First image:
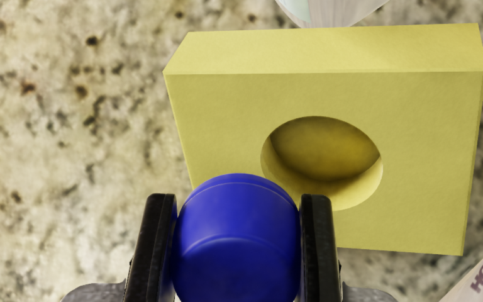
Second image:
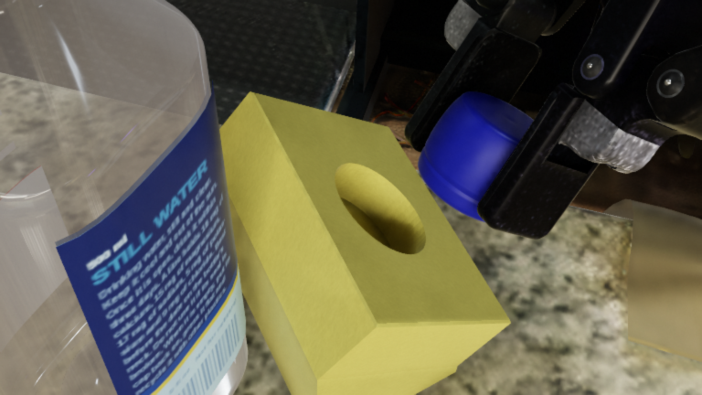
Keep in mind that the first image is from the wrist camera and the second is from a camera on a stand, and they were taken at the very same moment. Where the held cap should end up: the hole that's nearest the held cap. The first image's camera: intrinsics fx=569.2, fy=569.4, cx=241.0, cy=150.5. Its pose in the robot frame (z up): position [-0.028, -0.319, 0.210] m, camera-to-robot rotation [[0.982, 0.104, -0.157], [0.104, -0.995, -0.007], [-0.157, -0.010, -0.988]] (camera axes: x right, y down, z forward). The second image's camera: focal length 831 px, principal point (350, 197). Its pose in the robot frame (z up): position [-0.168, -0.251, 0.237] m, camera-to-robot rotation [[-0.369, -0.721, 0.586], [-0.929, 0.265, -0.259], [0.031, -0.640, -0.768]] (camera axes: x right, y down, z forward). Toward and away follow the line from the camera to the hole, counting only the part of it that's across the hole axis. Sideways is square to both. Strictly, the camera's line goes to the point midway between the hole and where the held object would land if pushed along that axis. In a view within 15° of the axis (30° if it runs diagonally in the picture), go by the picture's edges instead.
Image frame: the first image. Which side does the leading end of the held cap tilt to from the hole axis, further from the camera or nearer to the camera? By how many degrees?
further, 9°

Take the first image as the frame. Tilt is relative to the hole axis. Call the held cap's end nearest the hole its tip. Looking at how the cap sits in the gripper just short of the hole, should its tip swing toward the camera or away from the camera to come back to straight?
Its tip should swing 9° toward the camera.

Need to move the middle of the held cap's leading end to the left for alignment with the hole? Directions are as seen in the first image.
no

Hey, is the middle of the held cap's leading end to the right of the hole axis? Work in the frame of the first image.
no
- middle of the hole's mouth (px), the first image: (320, 166)
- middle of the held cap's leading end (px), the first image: (240, 219)
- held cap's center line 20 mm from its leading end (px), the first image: (236, 275)
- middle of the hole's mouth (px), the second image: (381, 207)
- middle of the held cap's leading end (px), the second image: (464, 191)
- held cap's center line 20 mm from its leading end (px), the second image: (503, 130)
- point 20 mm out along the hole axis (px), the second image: (426, 162)
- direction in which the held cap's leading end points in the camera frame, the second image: [-0.45, 0.78, 0.44]
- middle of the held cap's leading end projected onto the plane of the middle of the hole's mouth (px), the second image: (400, 252)
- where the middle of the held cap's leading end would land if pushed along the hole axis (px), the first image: (261, 154)
